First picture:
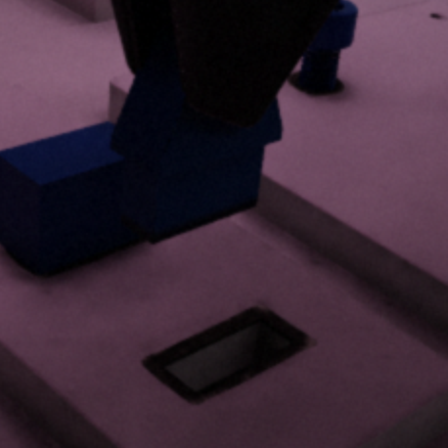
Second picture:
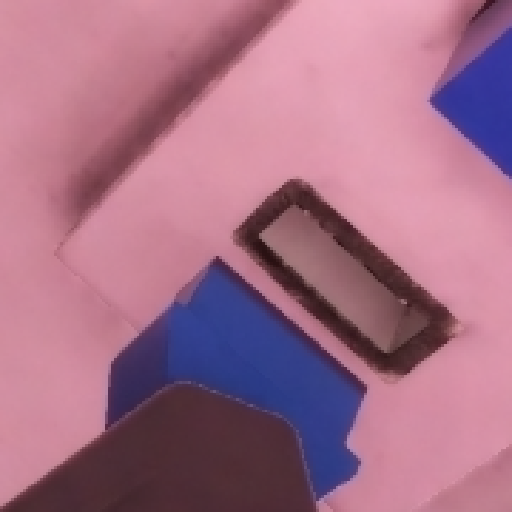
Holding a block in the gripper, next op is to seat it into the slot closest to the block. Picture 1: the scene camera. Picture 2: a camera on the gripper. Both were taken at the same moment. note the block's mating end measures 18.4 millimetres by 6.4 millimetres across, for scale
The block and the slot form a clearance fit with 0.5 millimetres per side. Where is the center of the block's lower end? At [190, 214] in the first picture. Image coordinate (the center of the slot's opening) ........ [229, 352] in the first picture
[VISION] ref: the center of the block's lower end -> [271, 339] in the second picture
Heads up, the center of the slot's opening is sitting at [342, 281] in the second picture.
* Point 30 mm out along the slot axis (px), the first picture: [252, 168]
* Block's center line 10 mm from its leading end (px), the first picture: [198, 146]
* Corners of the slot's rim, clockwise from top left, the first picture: [160, 364], [261, 316], [295, 341], [195, 392]
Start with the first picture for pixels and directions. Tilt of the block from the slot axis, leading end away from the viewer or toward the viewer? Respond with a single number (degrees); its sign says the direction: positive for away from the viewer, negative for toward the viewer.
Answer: -1
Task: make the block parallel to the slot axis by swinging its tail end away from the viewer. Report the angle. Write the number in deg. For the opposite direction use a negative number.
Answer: -1
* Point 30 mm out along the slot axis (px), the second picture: [251, 455]
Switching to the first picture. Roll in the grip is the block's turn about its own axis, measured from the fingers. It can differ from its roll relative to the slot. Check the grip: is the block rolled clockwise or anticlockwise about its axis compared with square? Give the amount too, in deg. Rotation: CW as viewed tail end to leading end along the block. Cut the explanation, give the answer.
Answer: 0°
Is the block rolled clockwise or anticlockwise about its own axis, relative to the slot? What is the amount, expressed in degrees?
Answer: 1° anticlockwise
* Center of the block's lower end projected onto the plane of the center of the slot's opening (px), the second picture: [338, 221]
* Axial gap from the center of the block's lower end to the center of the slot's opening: 22.1 mm
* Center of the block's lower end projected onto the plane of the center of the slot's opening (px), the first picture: [178, 347]
